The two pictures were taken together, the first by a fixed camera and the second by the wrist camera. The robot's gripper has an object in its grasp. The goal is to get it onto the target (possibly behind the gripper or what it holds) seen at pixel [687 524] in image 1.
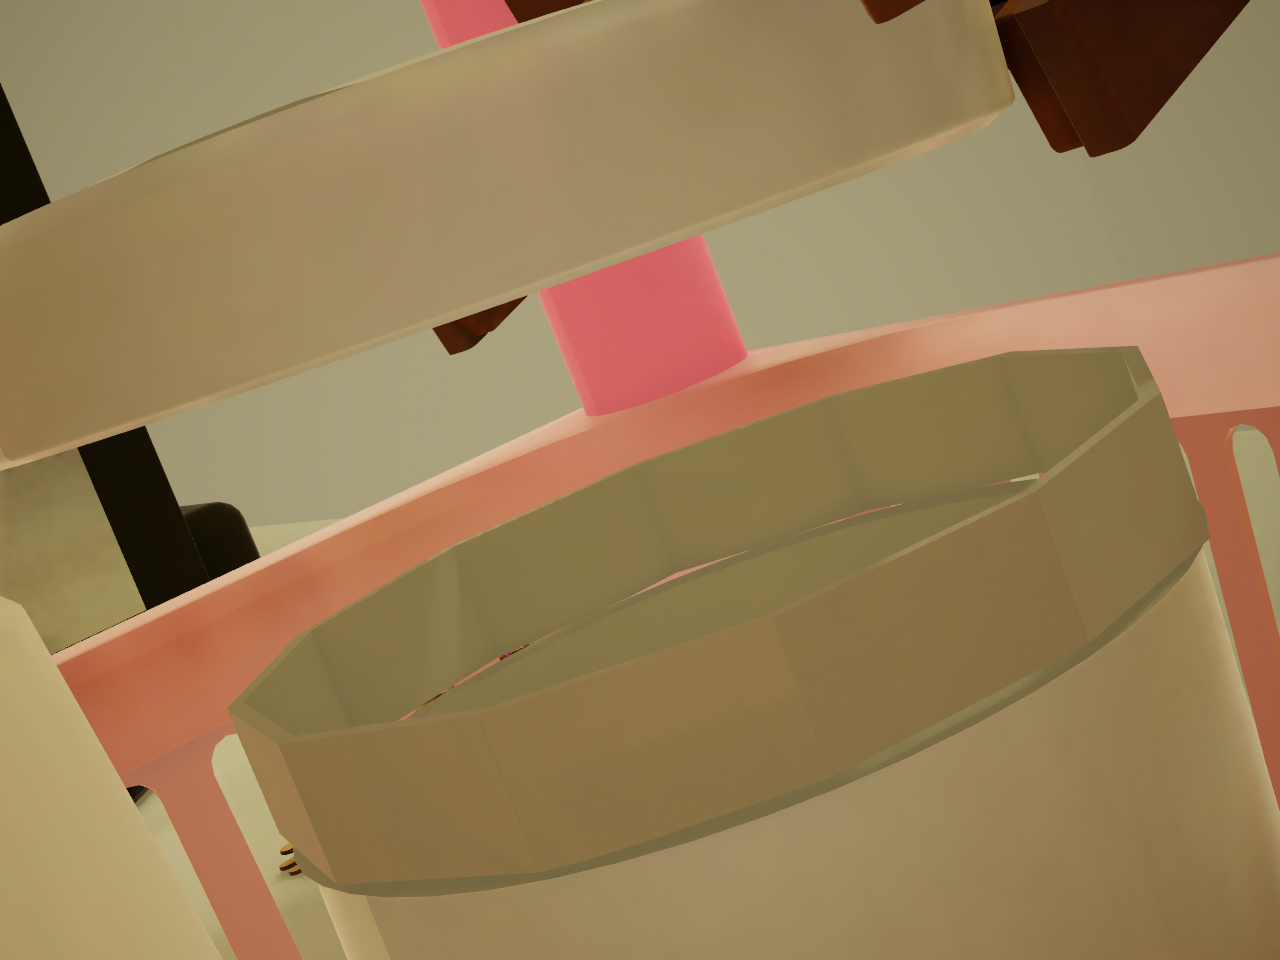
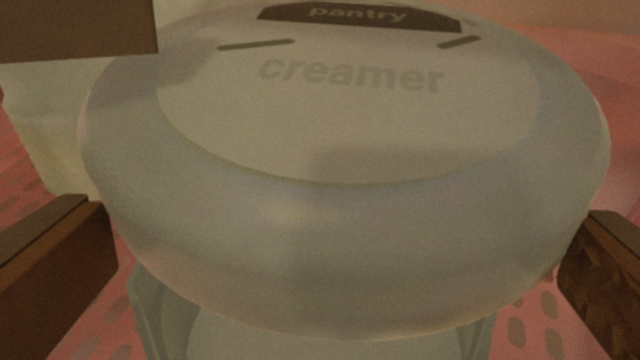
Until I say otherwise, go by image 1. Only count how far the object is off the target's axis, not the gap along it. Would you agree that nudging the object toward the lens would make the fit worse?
Yes

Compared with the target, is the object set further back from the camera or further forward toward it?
Further forward

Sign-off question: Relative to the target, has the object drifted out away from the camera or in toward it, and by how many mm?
In toward the camera, 1.1 mm

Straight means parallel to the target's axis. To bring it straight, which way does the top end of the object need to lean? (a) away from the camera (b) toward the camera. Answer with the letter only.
b

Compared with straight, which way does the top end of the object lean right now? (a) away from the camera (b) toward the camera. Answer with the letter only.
a

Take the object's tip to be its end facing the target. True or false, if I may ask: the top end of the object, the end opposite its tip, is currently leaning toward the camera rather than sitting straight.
False

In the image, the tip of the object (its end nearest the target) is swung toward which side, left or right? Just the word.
left

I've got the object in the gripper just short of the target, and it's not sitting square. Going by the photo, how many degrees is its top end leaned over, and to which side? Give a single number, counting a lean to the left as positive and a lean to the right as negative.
-2°

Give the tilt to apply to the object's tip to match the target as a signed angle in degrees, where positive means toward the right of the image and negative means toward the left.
+2°

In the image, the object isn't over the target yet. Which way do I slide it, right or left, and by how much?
Right, 8.2 mm

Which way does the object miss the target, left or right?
left
